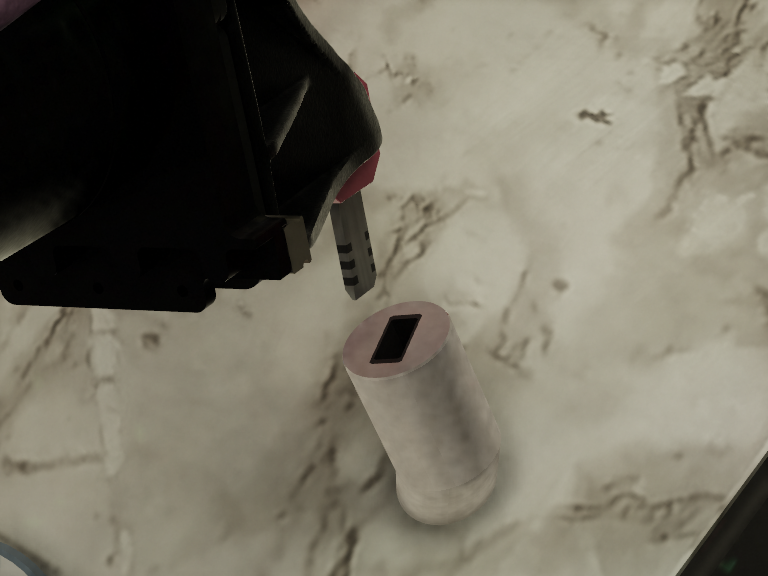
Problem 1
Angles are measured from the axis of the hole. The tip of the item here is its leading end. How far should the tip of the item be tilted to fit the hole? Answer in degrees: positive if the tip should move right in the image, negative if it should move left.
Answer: +13°
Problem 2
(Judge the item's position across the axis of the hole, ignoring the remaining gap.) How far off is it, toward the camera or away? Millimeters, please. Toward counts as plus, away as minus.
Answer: -1.7 mm
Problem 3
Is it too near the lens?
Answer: No
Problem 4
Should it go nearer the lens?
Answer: Yes
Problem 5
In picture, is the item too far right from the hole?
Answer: No
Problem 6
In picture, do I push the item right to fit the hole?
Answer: Yes
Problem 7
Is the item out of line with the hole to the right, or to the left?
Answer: left
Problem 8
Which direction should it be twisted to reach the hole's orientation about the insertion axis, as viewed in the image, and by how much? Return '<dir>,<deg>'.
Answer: counterclockwise,8
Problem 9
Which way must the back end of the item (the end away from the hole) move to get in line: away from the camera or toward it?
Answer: Toward it
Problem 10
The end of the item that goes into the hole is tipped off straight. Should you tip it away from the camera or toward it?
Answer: away
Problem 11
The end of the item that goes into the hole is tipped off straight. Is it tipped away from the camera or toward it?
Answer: toward
